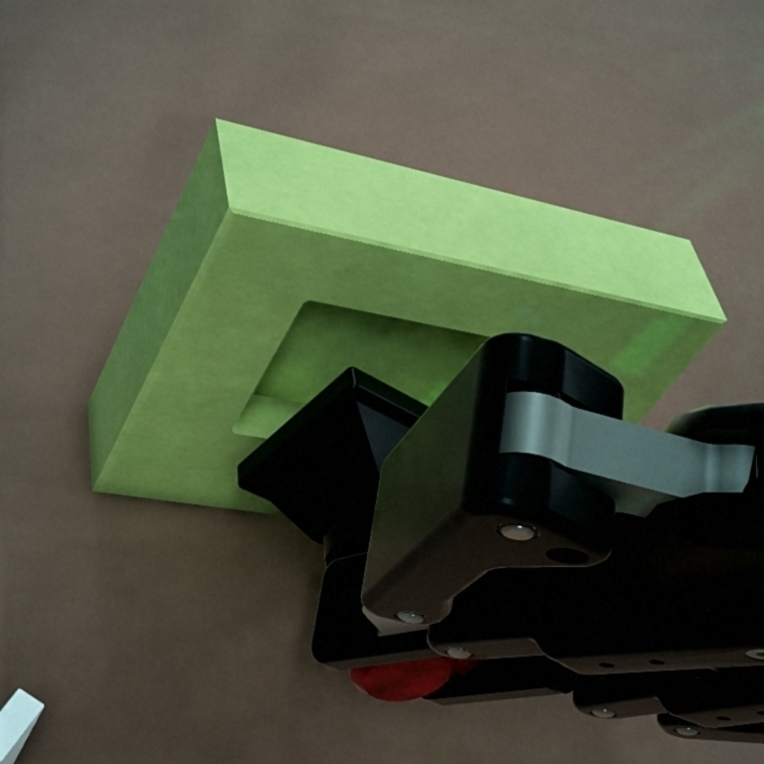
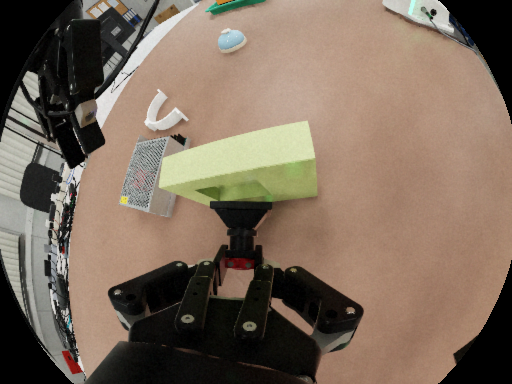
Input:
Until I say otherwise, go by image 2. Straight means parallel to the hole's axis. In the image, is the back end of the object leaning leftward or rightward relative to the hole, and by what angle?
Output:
Leftward, 3°
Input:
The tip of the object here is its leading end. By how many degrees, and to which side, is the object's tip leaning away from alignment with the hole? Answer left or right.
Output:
3 degrees, right
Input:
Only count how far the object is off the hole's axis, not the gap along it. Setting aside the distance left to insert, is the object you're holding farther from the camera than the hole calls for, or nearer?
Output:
Farther
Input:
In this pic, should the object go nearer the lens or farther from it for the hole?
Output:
Nearer
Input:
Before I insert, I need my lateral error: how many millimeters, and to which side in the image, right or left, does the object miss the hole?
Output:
7 mm, right
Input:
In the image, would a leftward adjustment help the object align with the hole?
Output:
Yes
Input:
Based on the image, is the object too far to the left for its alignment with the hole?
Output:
No
